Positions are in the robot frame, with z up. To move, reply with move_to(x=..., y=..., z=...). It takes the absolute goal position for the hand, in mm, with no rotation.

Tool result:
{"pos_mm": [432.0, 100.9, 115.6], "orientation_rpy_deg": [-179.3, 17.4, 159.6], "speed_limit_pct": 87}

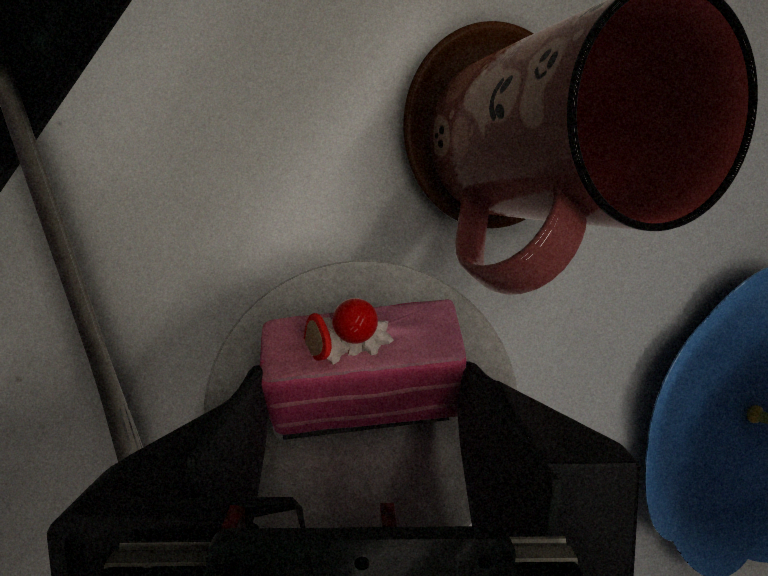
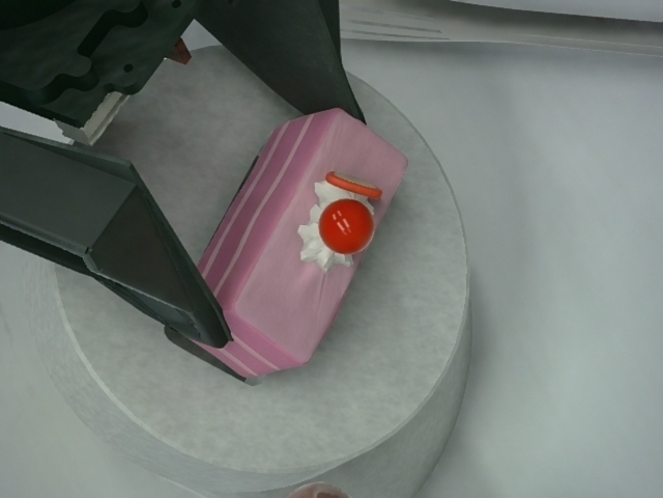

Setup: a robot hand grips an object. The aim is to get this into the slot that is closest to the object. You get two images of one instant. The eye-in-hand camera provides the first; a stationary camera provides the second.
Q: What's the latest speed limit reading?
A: 87%
